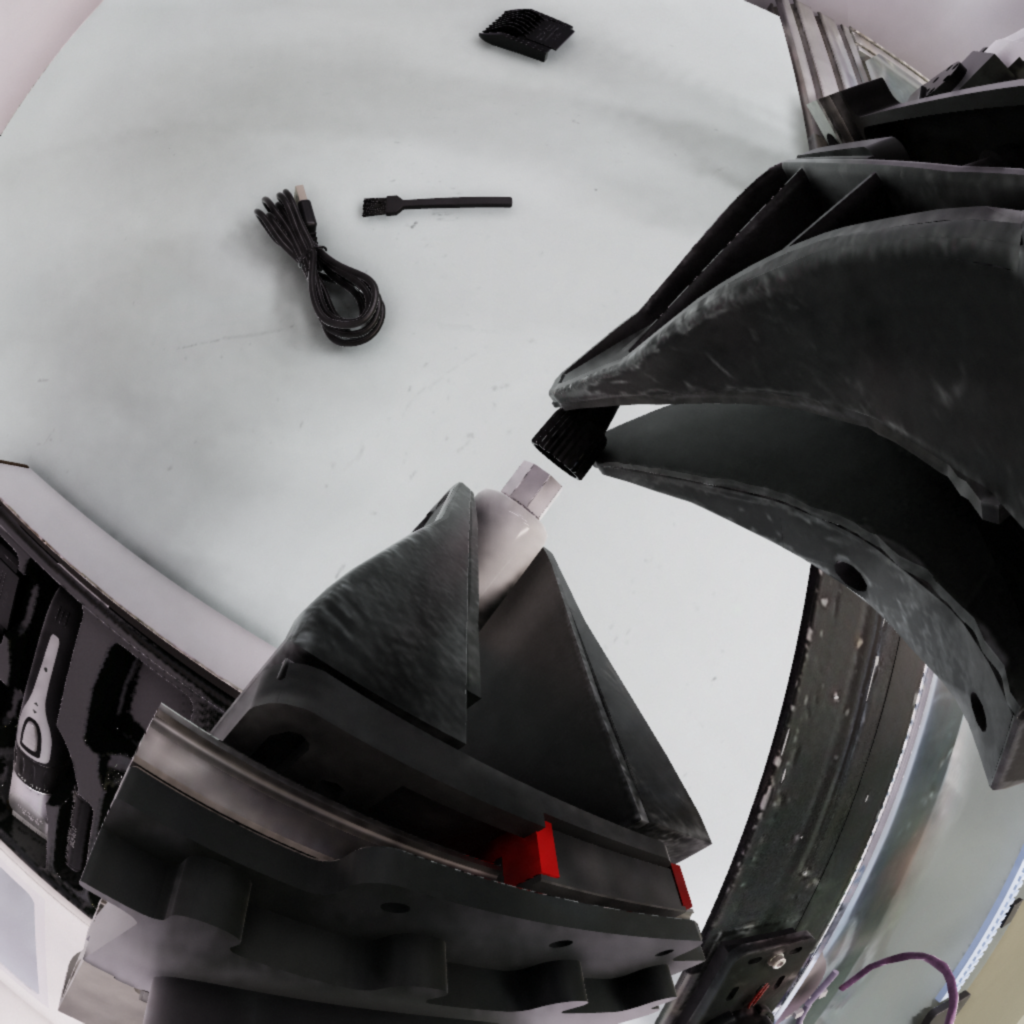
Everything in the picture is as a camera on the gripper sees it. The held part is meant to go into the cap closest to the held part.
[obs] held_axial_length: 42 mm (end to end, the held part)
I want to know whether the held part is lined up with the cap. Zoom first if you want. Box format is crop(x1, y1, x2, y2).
crop(420, 390, 610, 580)
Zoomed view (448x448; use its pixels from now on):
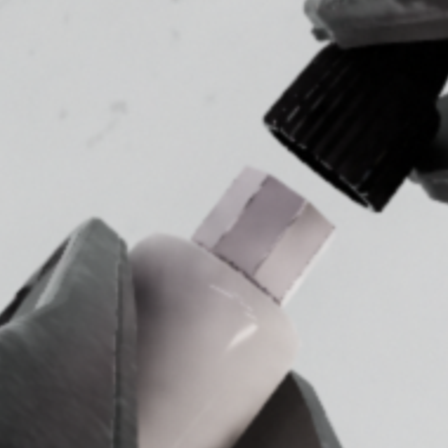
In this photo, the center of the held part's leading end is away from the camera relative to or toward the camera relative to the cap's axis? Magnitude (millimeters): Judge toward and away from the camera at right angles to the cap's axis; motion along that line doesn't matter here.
Hard to tell from this view: somewhere between 10 mm toward and 2 mm away. A closer look or another angle would help.
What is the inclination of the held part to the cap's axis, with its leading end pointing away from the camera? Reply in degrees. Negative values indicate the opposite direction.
7.2
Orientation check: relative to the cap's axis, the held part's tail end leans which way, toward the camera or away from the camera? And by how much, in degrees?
toward, 7.2°
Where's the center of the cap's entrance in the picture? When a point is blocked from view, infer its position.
[319, 168]
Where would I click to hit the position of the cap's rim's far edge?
[315, 172]
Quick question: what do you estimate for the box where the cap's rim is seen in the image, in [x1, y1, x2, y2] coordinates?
[270, 128, 369, 207]
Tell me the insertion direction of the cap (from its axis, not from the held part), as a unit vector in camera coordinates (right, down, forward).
[0.62, -0.78, -0.03]
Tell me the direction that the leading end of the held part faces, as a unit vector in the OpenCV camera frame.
[0.60, -0.80, 0.09]
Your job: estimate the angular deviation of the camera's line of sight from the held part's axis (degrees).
79.4°
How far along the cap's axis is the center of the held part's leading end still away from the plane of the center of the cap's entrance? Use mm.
5 mm
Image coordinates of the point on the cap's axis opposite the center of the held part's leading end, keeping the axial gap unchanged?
[290, 204]
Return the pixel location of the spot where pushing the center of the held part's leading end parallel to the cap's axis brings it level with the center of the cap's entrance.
[320, 164]
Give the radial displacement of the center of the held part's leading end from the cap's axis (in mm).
4 mm
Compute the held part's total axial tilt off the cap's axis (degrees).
7.5°
